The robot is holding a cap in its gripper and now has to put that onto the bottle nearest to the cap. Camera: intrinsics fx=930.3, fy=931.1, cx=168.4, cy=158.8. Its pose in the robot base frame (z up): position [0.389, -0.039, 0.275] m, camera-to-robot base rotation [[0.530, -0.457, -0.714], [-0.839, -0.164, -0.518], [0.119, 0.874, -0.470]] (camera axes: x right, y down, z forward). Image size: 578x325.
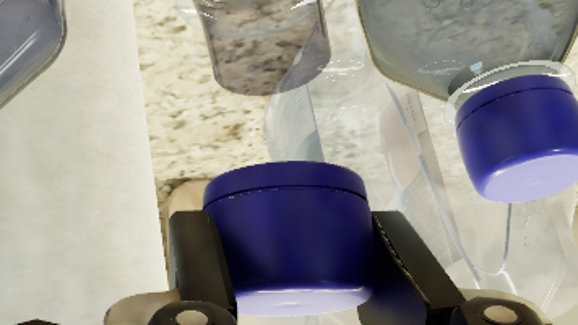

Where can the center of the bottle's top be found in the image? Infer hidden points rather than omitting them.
x=271, y=64
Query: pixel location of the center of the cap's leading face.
x=283, y=185
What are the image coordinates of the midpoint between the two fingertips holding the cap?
x=282, y=258
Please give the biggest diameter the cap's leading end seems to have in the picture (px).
161
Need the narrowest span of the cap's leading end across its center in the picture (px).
47
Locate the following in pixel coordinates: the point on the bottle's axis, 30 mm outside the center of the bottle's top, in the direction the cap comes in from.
x=300, y=204
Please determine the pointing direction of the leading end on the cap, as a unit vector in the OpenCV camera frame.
[-0.02, -0.95, 0.32]
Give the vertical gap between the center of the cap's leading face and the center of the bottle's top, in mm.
25
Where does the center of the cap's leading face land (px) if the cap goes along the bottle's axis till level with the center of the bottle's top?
x=260, y=72
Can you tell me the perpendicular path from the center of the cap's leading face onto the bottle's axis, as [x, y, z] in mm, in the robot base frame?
[3.3, -0.3, 0.0]
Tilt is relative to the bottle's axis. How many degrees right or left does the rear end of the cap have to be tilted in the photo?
7° right.
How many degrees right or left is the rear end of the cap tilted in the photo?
7° left.
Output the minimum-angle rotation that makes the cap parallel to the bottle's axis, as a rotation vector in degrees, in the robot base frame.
[0, 11, 0]
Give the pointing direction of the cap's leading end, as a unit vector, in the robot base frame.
[0.19, 0.00, -0.98]
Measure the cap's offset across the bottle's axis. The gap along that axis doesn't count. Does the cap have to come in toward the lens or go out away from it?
in
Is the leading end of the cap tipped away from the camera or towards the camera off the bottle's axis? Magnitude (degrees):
8° towards
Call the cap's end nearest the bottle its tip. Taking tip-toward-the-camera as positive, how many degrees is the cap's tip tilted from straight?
8 degrees
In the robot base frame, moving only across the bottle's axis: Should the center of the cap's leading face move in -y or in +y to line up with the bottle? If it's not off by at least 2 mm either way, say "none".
none
